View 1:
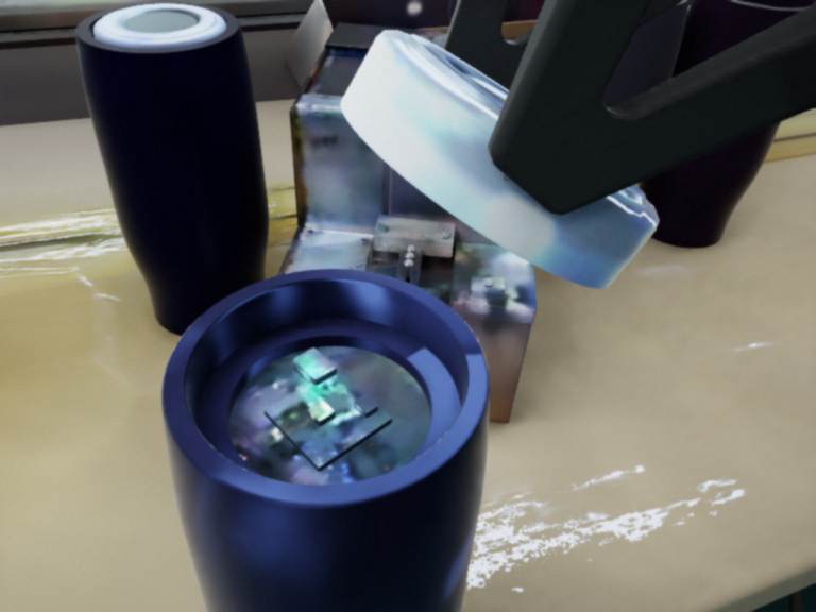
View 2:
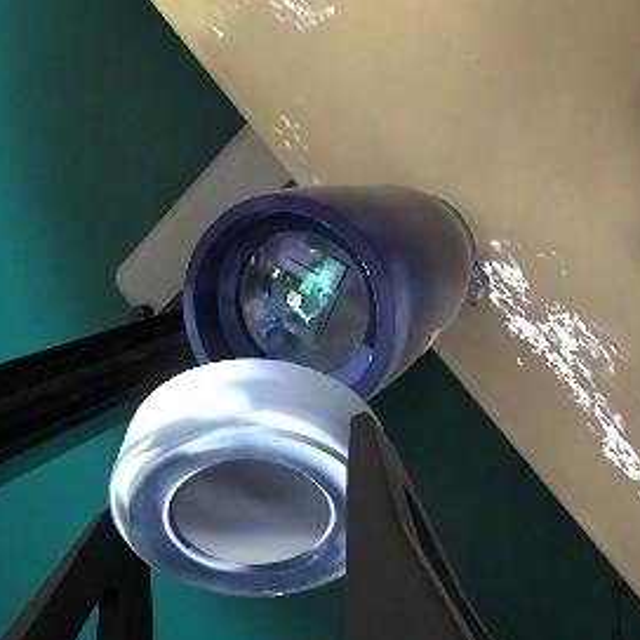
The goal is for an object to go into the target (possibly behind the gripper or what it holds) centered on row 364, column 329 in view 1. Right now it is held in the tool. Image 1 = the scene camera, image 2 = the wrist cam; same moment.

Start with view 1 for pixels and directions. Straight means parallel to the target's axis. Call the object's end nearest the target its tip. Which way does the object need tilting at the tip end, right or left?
Right
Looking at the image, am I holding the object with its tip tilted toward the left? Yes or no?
Yes
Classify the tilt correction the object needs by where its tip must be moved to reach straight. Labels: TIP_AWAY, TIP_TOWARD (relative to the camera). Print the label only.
TIP_AWAY
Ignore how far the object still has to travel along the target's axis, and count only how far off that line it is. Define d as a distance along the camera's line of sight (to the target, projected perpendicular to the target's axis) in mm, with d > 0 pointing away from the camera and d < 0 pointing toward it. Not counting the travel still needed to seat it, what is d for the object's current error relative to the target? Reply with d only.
6.4
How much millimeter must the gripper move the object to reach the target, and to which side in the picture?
28.9 mm to the left
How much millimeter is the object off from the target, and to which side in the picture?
28.9 mm to the right
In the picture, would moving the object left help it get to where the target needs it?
Yes
